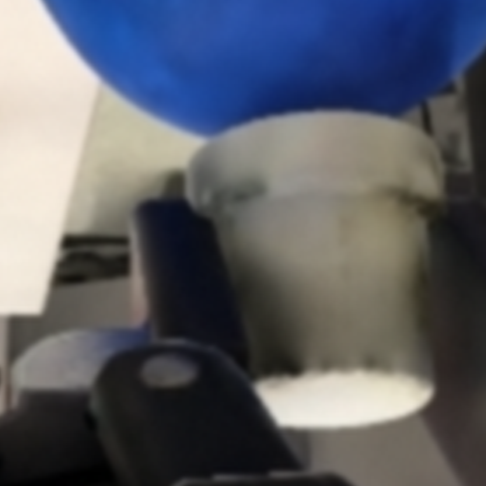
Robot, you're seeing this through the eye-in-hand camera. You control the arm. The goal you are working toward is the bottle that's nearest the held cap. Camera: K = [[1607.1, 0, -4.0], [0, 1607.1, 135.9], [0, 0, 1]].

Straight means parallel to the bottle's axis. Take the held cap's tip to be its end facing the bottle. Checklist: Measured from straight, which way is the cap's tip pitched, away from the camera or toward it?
The tip is pitched 4° away from the camera.
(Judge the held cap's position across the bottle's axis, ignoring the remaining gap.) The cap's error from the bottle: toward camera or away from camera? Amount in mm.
Toward camera, 1.9 mm.
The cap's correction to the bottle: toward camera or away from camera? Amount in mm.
Away from camera, 1.9 mm.
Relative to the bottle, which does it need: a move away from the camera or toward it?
away
